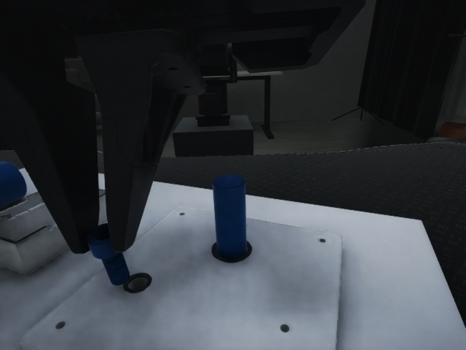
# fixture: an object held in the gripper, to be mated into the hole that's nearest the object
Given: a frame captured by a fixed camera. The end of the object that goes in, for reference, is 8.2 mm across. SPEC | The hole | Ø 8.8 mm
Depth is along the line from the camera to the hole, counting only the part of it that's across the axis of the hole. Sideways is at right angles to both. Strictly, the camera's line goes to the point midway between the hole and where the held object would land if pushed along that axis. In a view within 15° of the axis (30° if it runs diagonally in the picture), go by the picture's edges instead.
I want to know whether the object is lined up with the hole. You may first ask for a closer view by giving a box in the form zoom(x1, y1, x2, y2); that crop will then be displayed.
zoom(100, 210, 200, 310)
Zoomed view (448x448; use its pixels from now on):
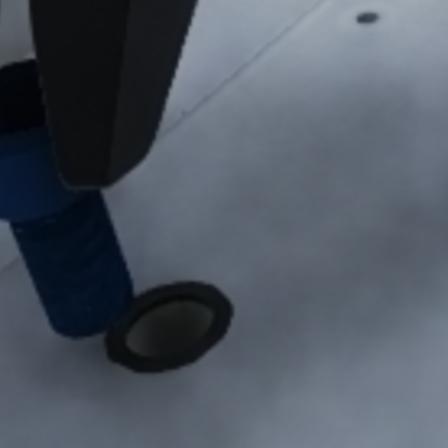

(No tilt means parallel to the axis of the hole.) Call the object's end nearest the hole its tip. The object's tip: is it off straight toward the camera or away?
Away, by 10°.

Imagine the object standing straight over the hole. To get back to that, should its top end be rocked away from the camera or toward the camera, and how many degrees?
Away from the camera, 10 degrees.

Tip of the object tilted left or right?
Right

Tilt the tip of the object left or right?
Left

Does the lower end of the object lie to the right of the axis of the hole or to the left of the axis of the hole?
left

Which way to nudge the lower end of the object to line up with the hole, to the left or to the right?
right
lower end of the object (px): [93, 306]
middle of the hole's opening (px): [169, 324]
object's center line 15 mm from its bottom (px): [55, 205]
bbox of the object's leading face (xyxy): [50, 271, 135, 342]
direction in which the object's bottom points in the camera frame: [0.02, 0.84, 0.54]

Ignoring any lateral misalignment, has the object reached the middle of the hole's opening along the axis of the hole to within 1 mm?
no
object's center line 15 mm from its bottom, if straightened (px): [64, 184]
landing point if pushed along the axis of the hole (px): [101, 339]
